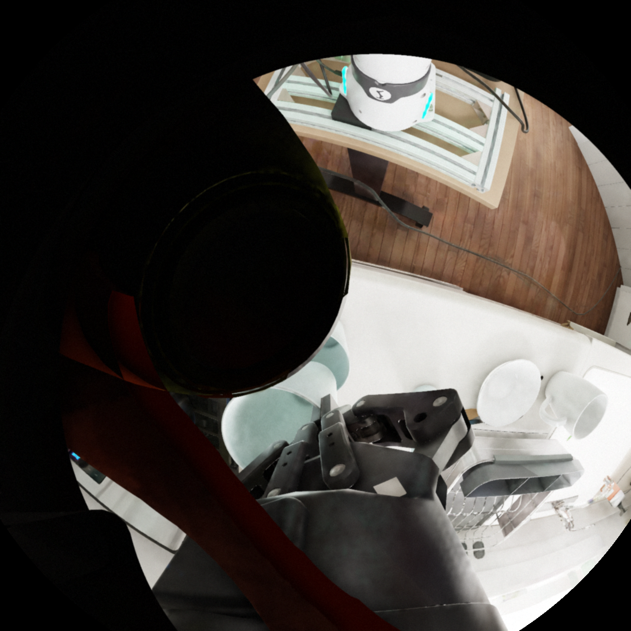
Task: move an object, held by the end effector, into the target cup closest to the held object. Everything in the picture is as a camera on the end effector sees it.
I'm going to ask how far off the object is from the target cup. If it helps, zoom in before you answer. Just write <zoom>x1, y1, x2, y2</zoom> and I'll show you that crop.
<zoom>210, 240, 460, 490</zoom>
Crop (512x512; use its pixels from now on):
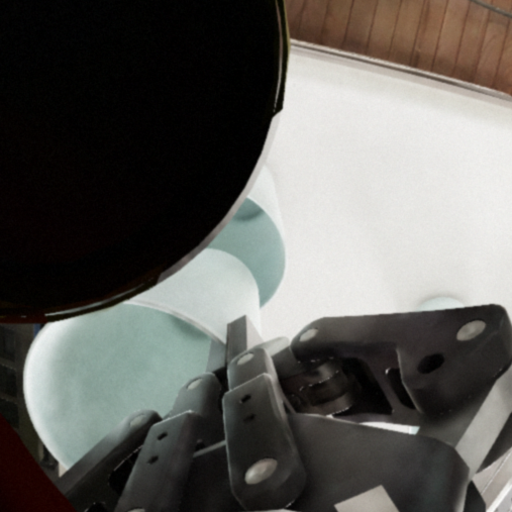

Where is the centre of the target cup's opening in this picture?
(208, 257)

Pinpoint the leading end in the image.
(209, 295)

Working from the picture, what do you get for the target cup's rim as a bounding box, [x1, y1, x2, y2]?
[136, 185, 284, 320]

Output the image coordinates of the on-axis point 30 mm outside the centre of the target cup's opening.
(198, 282)

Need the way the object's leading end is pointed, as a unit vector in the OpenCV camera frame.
[0.18, -0.08, 0.98]

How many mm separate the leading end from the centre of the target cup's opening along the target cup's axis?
8.0 mm

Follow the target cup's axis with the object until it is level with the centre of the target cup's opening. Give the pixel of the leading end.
(212, 288)

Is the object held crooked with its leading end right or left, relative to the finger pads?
Right

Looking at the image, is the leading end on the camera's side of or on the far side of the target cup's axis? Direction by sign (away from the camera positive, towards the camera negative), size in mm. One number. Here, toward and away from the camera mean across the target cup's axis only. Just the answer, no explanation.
18.3

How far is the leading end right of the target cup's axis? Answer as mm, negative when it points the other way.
8.4

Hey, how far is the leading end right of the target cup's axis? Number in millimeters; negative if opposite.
8.4

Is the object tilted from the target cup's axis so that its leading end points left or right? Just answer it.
Right

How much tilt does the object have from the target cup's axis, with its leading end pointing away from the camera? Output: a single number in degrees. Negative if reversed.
9.1

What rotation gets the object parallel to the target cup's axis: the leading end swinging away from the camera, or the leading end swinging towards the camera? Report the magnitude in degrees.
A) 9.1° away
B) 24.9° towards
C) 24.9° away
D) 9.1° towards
D
